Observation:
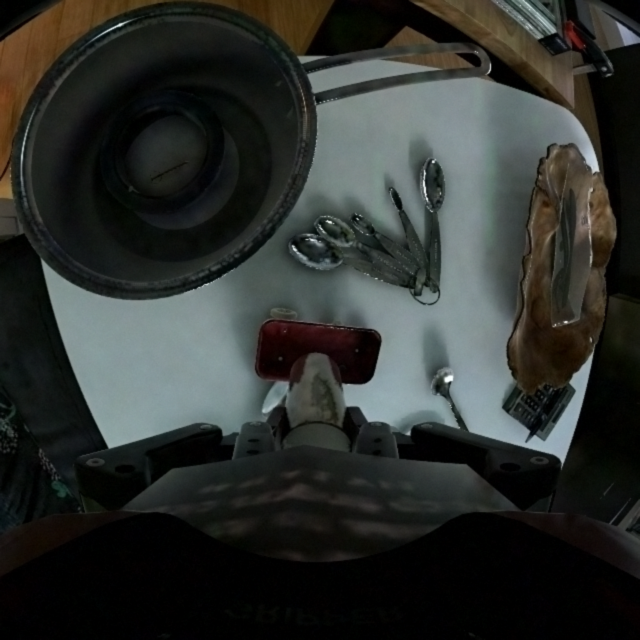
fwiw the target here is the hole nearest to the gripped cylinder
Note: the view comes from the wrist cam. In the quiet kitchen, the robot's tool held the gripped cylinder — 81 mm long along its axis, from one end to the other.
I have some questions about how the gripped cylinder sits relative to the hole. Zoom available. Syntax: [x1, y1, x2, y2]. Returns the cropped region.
[170, 260, 450, 540]
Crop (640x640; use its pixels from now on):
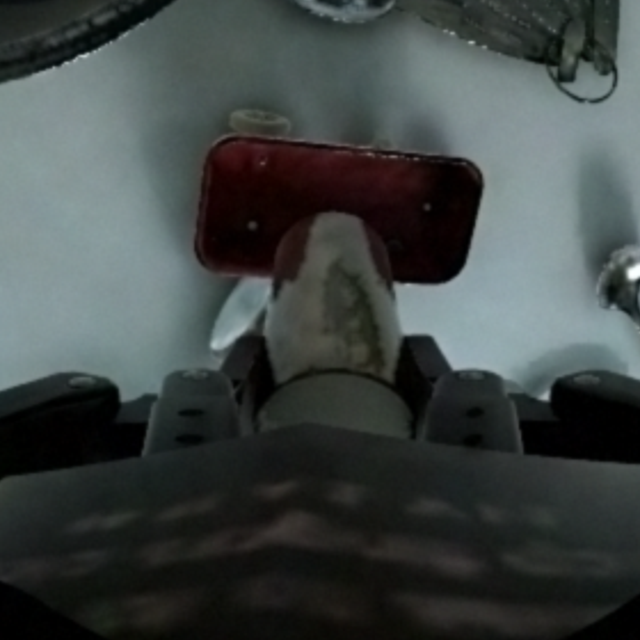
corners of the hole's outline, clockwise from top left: (213, 139), (484, 166), (457, 281), (197, 269)
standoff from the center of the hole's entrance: 34.2 mm
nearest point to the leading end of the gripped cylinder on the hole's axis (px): (377, 258)
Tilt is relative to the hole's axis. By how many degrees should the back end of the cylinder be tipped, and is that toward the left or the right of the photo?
14.0°, toward the right.
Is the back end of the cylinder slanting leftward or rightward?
It slants leftward.
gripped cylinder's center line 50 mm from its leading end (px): (333, 356)
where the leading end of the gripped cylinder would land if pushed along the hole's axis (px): (305, 221)
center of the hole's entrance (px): (345, 217)
